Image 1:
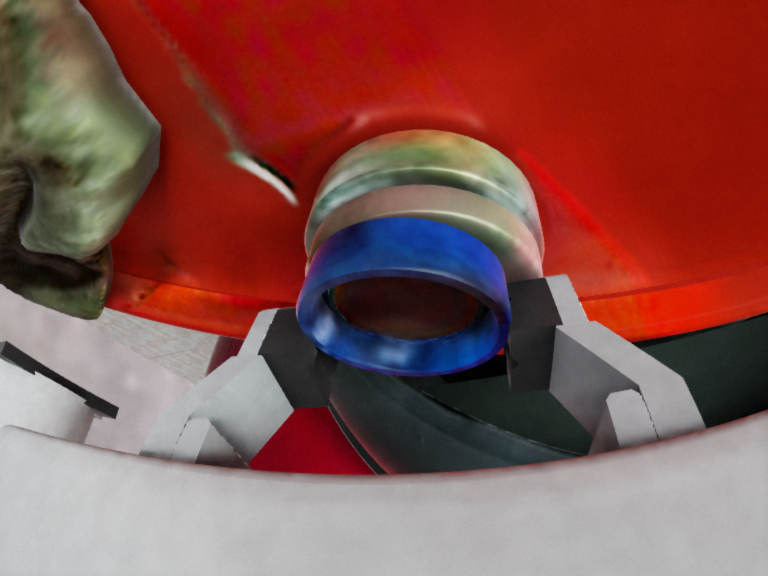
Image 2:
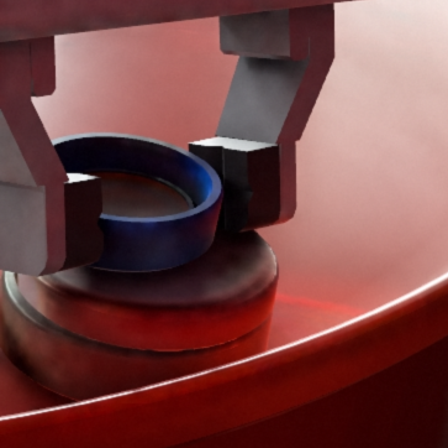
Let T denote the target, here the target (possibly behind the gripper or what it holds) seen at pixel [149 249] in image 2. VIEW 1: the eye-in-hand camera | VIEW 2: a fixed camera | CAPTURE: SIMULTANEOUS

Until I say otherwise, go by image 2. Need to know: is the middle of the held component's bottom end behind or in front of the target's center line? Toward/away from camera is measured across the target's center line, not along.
Behind
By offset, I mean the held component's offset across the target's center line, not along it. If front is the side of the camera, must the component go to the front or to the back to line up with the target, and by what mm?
To the front, 4.7 mm.
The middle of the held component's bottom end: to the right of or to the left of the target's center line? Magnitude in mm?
Left, 7.2 mm
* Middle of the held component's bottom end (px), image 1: (407, 283)
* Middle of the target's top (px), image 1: (423, 299)
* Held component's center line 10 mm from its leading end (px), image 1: (403, 325)
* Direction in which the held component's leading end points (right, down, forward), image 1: [0.10, -0.81, 0.57]
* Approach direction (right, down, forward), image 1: [0.11, -0.82, 0.57]
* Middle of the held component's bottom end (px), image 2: (117, 227)
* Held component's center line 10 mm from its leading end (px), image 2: (122, 184)
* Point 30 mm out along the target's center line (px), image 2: (167, 117)
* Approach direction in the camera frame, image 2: [-0.16, 0.89, 0.43]
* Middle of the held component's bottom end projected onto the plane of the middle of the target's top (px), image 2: (116, 234)
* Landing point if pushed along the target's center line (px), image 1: (407, 277)
